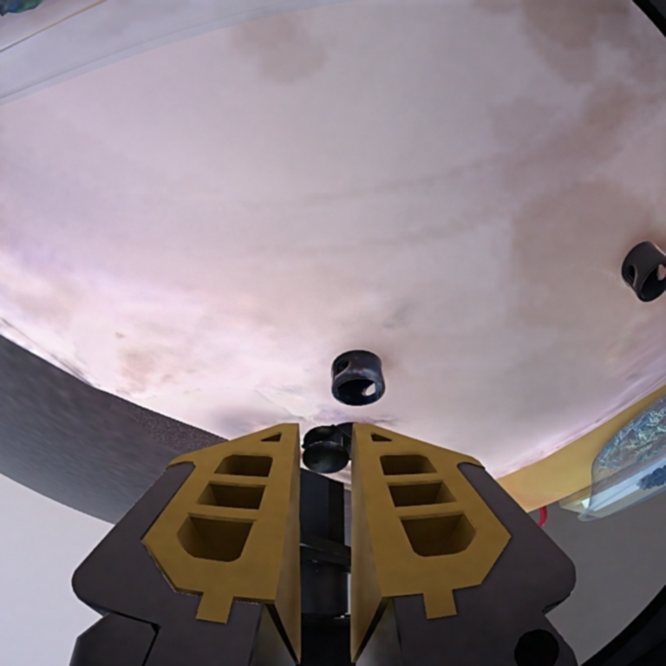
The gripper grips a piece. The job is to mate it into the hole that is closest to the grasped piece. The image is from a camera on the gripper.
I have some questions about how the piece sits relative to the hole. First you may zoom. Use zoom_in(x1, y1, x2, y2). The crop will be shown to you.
zoom_in(230, 310, 410, 490)
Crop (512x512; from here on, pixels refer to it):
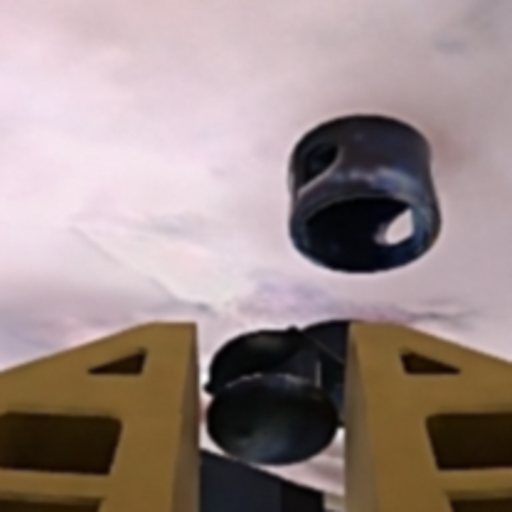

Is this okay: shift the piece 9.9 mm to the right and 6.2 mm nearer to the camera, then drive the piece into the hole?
Not yet. Swing the piece's back end 16° further from the camera, pivoting on its leading end. Then make that move, and slide it straight in.

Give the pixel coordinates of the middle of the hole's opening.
(365, 234)

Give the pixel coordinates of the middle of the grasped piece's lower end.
(272, 372)

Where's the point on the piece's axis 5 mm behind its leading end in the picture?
(272, 408)

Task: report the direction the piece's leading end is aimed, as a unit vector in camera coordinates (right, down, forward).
[-0.01, -0.49, 0.87]

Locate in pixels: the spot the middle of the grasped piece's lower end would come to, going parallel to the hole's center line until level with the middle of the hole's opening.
(274, 268)
